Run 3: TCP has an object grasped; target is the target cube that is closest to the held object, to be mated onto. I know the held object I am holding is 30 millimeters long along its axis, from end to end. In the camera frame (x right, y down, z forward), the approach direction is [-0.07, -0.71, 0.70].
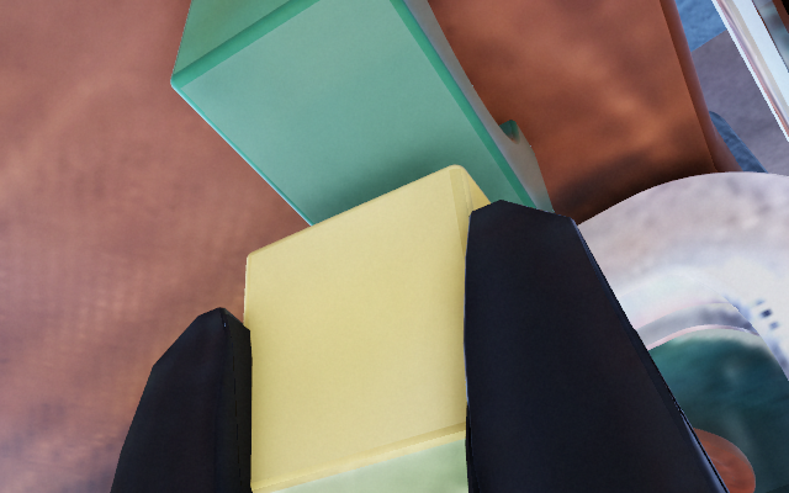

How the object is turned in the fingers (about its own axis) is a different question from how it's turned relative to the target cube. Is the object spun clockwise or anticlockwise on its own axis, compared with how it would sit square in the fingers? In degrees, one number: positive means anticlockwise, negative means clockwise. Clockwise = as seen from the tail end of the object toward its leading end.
0
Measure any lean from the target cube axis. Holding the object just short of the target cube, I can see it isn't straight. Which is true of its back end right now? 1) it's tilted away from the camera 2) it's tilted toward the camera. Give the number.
1
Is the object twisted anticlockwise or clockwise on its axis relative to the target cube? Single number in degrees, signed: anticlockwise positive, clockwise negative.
-1
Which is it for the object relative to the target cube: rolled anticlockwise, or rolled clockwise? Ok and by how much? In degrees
clockwise, 1 degree
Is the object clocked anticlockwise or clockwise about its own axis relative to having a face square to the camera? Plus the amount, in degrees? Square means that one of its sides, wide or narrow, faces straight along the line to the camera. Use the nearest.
anticlockwise, 26 degrees
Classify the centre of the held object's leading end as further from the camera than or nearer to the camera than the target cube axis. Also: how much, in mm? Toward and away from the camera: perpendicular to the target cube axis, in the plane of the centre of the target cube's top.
further, 1.8 mm
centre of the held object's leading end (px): [405, 265]
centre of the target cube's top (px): [398, 189]
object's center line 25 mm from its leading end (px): [425, 452]
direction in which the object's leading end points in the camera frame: [-0.08, -0.81, 0.59]
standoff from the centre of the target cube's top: 13.1 mm
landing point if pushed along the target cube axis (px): [397, 198]
